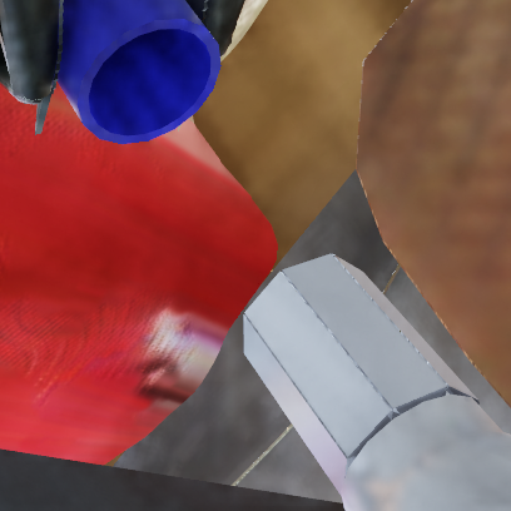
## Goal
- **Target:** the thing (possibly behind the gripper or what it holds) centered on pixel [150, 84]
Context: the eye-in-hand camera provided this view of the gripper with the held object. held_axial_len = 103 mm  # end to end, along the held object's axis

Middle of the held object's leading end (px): [303, 312]
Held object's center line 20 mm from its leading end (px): [425, 464]
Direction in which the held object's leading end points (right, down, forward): [-0.45, -0.56, 0.69]
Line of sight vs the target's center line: 48.3 degrees
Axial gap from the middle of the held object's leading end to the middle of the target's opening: 34 mm
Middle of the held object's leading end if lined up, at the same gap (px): [303, 311]
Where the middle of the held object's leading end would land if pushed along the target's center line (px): [151, 85]
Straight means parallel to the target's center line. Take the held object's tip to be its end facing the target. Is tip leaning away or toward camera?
away
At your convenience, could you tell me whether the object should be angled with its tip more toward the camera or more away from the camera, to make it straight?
Toward
